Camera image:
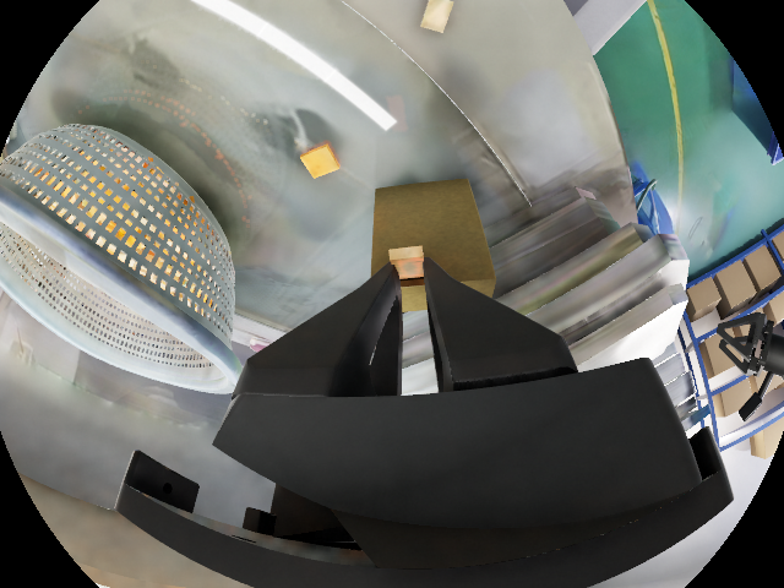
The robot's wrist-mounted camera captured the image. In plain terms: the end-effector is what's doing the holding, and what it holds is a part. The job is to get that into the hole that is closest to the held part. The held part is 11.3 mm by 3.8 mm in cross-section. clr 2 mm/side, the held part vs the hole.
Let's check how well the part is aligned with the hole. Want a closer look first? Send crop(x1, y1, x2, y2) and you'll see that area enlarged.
crop(330, 190, 470, 330)
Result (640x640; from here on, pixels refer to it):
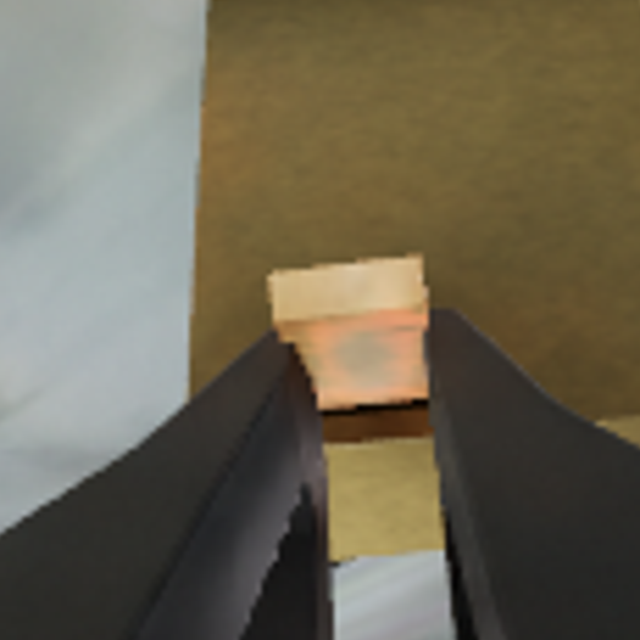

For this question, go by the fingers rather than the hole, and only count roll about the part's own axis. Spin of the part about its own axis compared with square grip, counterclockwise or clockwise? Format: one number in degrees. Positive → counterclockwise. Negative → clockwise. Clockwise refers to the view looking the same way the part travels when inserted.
0

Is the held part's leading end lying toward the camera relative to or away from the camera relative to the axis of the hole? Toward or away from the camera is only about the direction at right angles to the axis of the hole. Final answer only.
Toward

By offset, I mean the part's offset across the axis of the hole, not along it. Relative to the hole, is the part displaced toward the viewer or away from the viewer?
Toward the viewer

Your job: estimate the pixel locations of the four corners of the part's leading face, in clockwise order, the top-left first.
(315, 370), (433, 357), (437, 396), (319, 409)

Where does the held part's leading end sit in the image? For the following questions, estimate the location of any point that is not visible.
(376, 383)

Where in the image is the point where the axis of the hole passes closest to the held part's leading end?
(375, 363)

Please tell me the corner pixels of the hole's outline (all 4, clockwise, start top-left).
(300, 355), (452, 340), (458, 404), (301, 419)

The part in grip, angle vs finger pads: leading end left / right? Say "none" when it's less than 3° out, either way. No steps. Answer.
none

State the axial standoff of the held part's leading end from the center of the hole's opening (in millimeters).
2.7 mm

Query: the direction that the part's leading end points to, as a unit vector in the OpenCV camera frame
[0.15, 0.18, 0.97]

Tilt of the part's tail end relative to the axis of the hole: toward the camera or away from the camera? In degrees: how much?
Toward, 21°

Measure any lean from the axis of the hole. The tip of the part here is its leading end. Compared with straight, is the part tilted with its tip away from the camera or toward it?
It's tilted with its tip away from the camera.

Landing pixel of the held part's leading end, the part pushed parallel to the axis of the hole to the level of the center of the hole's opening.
(379, 399)

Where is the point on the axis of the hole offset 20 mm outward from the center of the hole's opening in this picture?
(352, 244)

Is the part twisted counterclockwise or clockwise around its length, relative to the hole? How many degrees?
Counterclockwise, 1°
